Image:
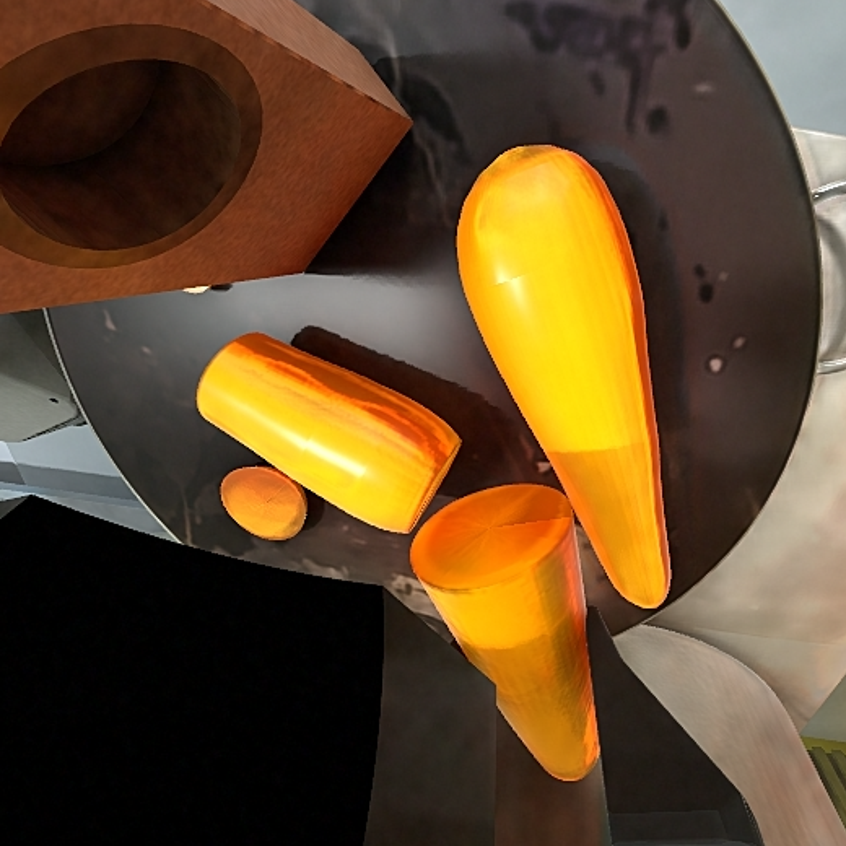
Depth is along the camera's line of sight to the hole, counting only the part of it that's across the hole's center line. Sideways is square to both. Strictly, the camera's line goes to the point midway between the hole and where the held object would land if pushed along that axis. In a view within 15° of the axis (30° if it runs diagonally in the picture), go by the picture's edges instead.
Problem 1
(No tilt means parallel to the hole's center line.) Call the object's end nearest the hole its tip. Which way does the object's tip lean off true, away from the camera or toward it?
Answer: Toward

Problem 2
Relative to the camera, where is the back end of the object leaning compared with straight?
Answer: Away from the camera

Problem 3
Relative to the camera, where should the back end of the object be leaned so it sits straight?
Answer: Toward the camera

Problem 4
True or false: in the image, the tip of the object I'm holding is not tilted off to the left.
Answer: True

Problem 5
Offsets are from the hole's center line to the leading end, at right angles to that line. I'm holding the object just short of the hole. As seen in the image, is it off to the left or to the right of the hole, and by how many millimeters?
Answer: To the left, 0.9 mm
